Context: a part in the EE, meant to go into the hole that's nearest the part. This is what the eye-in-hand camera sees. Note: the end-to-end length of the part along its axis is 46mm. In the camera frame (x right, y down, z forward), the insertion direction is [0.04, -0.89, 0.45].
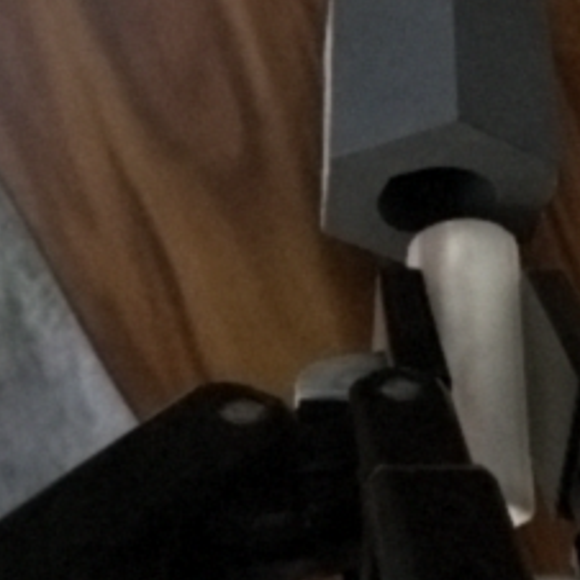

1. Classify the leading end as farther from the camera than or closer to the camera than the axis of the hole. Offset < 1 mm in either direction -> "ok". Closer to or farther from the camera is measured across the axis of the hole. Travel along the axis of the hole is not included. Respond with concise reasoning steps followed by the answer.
Leading end at x=460, y=242, hole at x=436, y=202
Gap along the axis ≈ 2.2 mm
Pushed straight in, it lands at x=459, y=231
Its miss has a component of 30.3 px farther from the camera
Scale that way ≈ 3.57 px/mm
Offset = 30.3 / 3.57 = 8.5 mm
=> Farther
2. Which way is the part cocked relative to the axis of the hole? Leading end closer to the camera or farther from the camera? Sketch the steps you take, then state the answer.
If it were straight, the part would be seen about 57° from end-on
It's seen about 61° from end-on
Its rear end leans 61 - 57 = 4° farther from the camera, so its leading end points closer to the camera
=> Closer
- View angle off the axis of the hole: 55 degrees
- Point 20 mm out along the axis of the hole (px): x=440, y=313
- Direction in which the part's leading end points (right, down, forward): [0.02, -0.92, 0.39]
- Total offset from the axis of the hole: 9.2 mm
